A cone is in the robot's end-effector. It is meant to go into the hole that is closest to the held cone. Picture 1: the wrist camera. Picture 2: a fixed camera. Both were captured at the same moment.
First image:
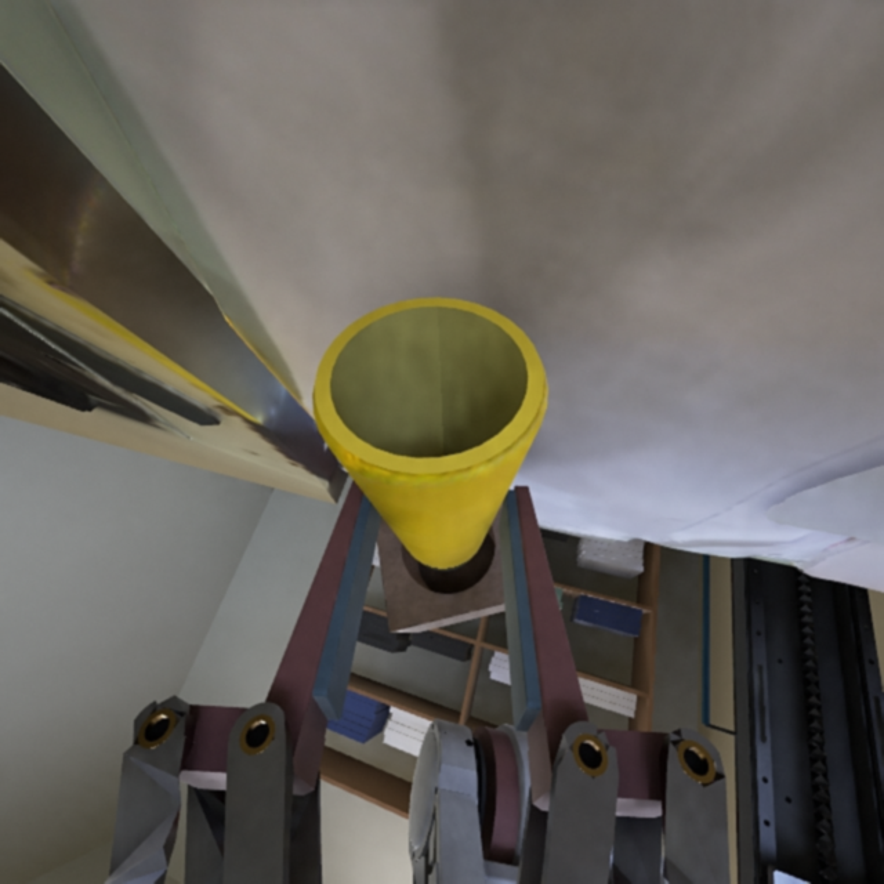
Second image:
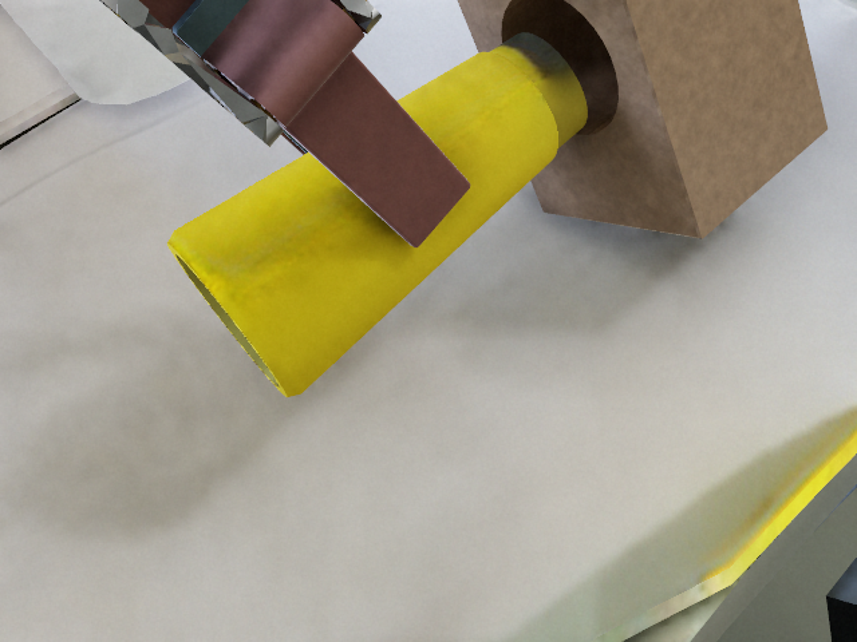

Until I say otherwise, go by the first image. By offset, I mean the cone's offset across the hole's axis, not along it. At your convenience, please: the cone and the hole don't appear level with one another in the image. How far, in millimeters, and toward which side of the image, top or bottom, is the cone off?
Toward the top, 2.3 mm
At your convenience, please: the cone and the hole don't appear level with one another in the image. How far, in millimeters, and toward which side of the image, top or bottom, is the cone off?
Toward the top, 2.3 mm
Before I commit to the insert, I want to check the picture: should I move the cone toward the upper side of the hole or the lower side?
Move it toward the lower side in the picture.
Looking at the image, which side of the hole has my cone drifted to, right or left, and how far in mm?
Left, 0.8 mm
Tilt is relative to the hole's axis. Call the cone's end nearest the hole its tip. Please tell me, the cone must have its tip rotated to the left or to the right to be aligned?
To the right.
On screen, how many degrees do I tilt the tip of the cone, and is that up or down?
6°, up
